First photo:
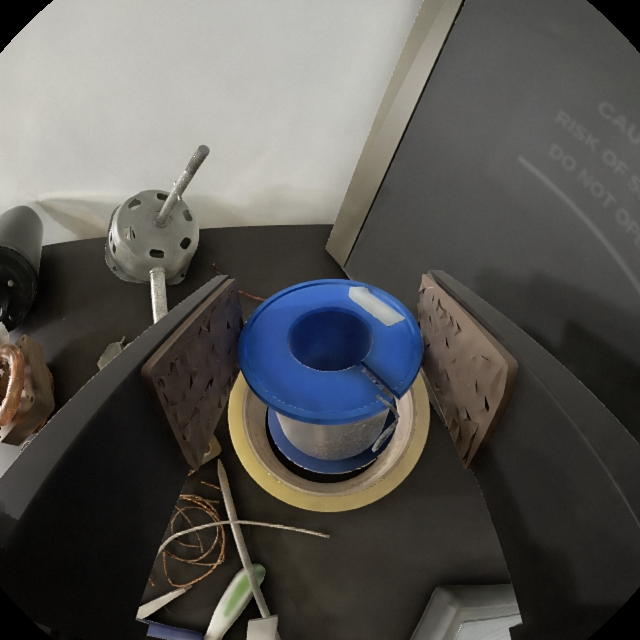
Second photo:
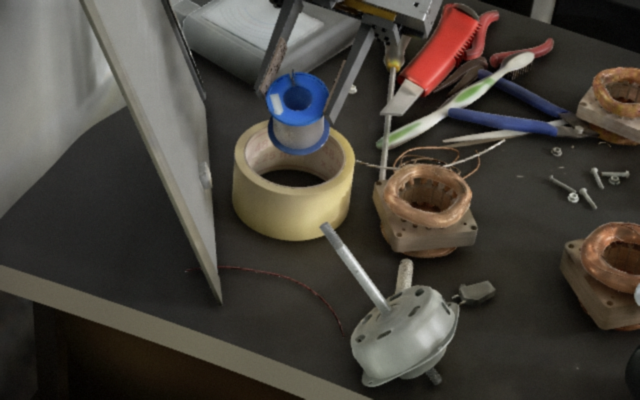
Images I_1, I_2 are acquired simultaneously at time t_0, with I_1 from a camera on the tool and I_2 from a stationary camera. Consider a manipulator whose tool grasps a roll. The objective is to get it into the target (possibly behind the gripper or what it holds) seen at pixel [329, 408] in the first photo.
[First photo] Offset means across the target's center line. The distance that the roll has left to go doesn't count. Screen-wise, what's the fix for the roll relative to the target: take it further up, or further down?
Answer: Take it further up on the screen.
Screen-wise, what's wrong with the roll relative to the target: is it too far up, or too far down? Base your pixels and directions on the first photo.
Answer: It's too far down on the screen.
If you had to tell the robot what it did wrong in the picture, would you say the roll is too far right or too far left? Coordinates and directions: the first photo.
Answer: I'd say it's too far right.
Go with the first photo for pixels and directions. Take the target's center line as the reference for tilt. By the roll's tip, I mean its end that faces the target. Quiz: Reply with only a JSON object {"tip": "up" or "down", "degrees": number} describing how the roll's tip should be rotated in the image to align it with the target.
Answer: {"tip": "up", "degrees": 18.9}
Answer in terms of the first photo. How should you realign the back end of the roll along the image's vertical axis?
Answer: Tilt it down
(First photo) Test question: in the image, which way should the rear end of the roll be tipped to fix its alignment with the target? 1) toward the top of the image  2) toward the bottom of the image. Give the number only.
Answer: 2
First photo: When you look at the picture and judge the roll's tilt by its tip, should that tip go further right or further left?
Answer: The tip should go further left.
